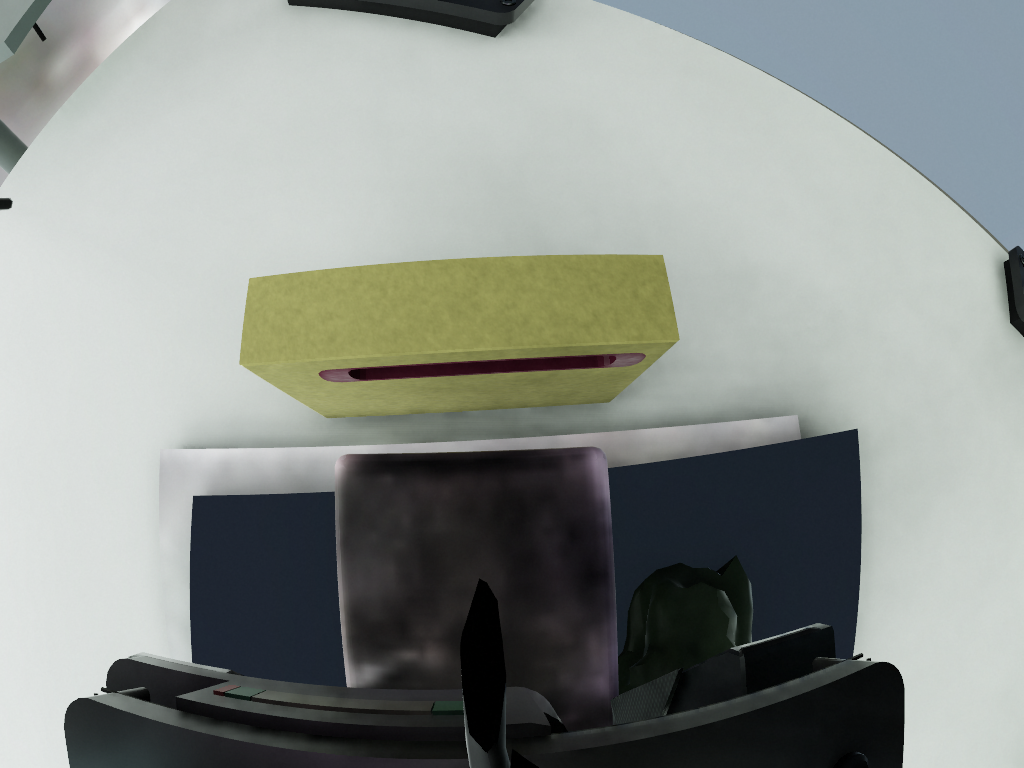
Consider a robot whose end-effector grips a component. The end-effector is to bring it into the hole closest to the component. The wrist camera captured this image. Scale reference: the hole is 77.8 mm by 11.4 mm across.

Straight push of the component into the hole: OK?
Not yet. Move the component 5 mm right. Then slide it straight in.
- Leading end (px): (469, 451)
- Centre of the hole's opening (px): (482, 367)
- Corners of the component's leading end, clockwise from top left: (335, 452), (604, 443), (597, 447), (342, 455)
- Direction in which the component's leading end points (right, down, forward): [-0.05, -0.97, 0.25]
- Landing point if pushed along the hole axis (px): (465, 368)
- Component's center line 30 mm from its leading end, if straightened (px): (476, 560)
